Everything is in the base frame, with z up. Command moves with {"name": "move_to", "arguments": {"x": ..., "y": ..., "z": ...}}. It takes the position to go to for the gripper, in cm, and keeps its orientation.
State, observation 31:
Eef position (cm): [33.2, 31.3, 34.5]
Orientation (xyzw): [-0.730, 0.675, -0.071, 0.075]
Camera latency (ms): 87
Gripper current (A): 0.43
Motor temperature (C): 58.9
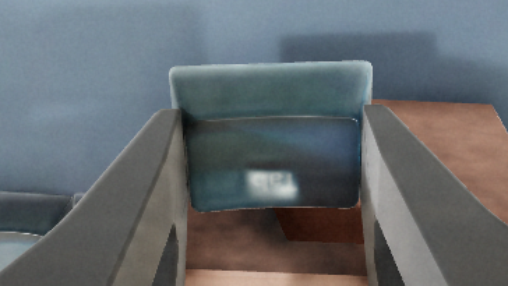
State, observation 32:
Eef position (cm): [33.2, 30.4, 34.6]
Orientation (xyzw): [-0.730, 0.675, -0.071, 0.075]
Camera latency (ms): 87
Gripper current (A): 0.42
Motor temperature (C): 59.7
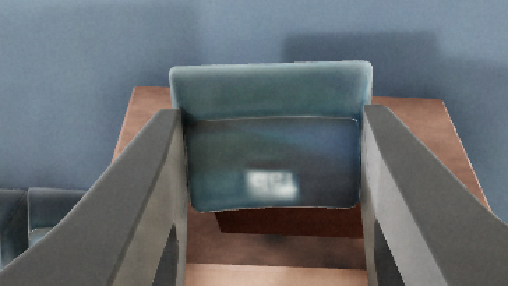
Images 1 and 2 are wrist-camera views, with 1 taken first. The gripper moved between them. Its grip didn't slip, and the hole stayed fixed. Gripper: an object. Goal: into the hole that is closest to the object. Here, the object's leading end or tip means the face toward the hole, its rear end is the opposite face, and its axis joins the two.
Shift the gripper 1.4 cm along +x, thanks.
{"name": "move_to", "arguments": {"x": 34.6, "y": 30.4, "z": 34.6}}
